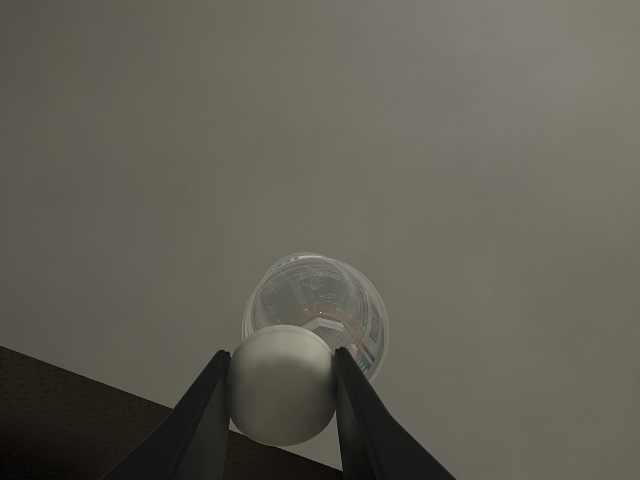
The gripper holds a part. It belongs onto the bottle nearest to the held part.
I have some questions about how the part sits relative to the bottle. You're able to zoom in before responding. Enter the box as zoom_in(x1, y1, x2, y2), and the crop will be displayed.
zoom_in(140, 210, 380, 450)
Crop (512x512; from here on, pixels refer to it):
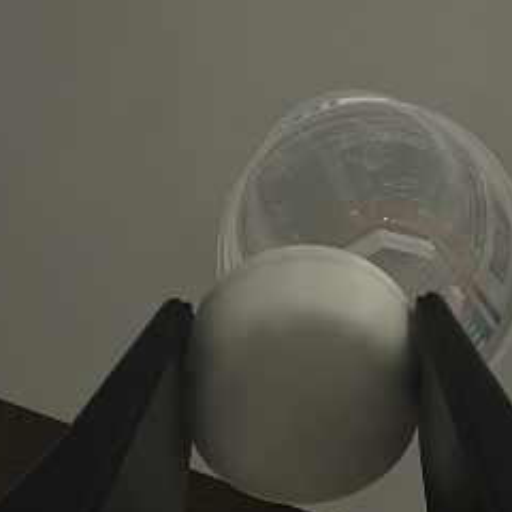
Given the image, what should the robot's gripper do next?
Tilt the part's tail end 17 degrees up in the image, pivoting on its leading end. Shift the part 13.8 mm right and 4.0 mm down in the image. Then guide it straight on.
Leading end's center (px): [304, 350]
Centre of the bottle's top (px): [393, 310]
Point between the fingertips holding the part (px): [296, 313]
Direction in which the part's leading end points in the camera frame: [-0.06, -0.28, 0.96]
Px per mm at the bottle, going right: 6.2
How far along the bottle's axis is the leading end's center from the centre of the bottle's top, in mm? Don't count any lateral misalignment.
Can't tell exactly when looking along the axis: probably 29 to 48 mm. A look from the side would help.
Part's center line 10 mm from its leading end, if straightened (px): [304, 372]
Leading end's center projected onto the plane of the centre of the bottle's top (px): [306, 286]
